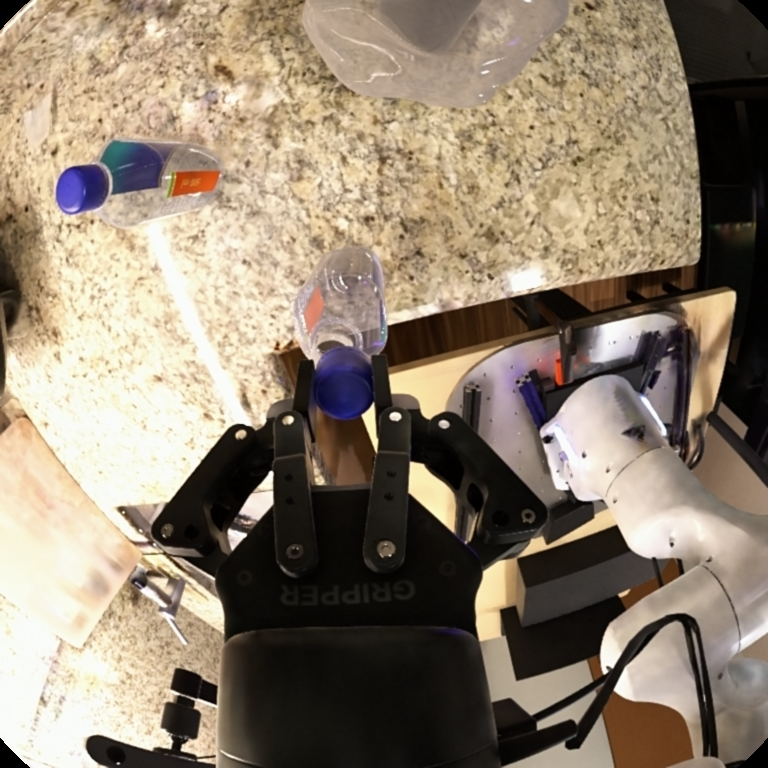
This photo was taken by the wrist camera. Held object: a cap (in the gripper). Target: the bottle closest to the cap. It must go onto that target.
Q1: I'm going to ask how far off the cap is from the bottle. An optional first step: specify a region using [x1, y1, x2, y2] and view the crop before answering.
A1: [290, 290, 430, 430]
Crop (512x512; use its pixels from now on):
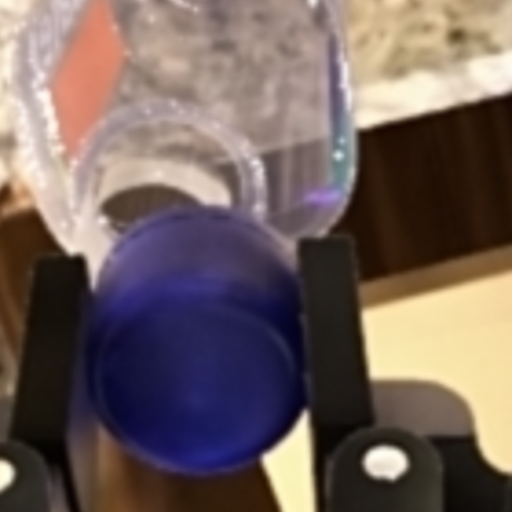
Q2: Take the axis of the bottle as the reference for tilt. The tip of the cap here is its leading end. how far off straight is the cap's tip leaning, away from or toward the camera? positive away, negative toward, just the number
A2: +3°
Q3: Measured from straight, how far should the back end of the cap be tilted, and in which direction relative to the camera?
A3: 3°, away from the camera
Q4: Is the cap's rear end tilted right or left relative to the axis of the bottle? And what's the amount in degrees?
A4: Right, 2°
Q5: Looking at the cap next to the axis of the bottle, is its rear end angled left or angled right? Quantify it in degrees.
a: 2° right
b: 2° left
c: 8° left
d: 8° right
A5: a
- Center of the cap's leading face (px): (201, 301)
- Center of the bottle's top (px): (154, 247)
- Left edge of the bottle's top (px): (72, 233)
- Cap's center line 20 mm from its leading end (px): (199, 373)
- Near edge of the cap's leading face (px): (219, 203)
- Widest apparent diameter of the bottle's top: 165 px
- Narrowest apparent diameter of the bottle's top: 144 px
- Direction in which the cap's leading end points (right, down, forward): [-0.08, -0.49, 0.87]
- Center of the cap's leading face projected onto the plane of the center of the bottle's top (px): (208, 250)
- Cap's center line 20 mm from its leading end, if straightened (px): (191, 379)
